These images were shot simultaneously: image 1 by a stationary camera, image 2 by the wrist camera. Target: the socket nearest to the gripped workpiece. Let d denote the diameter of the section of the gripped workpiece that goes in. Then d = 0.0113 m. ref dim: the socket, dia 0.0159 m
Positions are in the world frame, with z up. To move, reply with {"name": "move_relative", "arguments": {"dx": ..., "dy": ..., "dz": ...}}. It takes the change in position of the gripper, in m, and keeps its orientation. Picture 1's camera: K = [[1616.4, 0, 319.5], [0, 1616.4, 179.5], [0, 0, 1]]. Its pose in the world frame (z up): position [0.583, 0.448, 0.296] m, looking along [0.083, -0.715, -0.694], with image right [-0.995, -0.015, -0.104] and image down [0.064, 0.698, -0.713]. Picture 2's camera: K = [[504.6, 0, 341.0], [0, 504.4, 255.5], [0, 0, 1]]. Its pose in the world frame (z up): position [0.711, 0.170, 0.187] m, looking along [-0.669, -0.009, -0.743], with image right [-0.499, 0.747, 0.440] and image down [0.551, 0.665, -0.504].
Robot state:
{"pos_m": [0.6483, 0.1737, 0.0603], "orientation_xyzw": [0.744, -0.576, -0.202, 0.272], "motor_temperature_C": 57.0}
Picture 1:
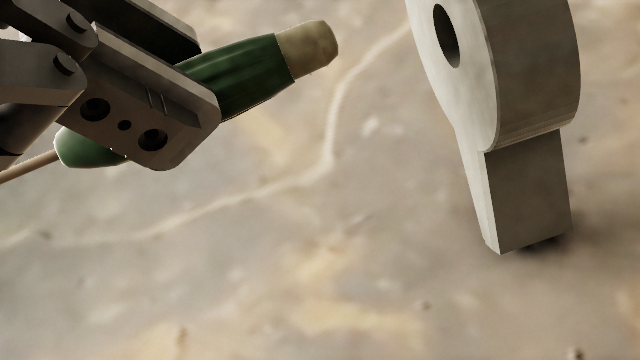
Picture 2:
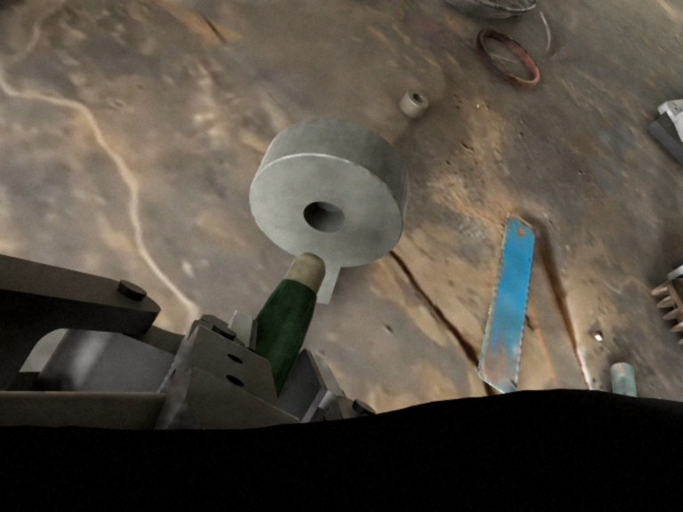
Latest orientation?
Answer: [0.744, -0.576, -0.202, 0.272]

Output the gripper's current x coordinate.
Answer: 0.6483 m
